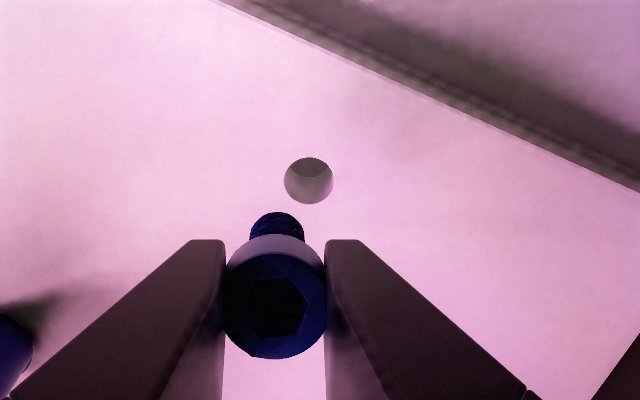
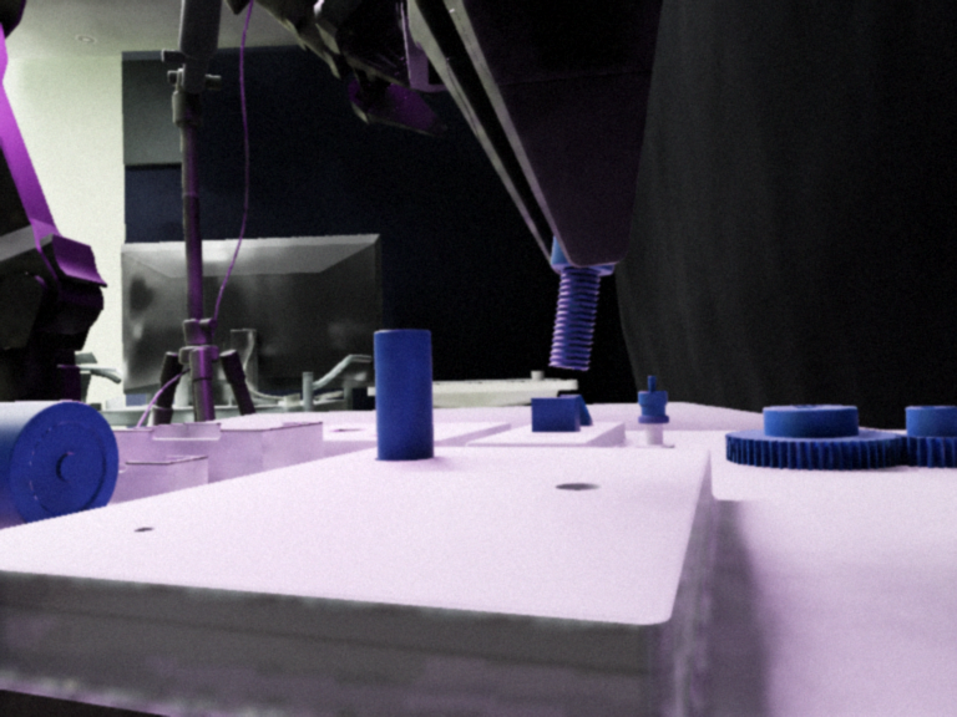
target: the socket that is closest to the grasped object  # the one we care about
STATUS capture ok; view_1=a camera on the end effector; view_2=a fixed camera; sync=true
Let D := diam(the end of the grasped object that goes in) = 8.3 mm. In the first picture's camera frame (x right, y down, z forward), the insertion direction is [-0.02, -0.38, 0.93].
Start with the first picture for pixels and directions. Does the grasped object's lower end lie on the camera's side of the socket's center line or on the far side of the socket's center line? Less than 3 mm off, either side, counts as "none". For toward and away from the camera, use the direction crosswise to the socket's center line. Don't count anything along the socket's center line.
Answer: none
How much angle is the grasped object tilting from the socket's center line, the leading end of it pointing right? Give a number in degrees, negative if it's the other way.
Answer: -1
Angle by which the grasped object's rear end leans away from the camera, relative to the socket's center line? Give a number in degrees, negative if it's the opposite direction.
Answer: -10
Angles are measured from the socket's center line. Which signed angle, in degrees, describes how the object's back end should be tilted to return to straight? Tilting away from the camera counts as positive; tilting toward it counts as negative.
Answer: +10°
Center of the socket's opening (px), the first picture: [309, 181]
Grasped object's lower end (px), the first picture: [277, 237]
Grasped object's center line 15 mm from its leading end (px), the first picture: [275, 268]
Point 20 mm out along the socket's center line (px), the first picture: [310, 226]
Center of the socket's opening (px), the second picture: [578, 486]
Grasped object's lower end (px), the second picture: [568, 368]
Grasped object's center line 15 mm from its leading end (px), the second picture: [578, 295]
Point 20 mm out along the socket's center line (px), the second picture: [575, 385]
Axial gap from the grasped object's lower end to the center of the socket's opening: 23.5 mm
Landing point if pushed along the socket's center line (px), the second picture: [572, 482]
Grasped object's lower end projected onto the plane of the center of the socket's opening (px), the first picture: [281, 182]
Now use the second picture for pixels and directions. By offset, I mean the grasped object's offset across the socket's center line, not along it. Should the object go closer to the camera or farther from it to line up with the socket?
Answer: Closer
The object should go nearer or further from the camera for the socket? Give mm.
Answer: Nearer, 4.8 mm.
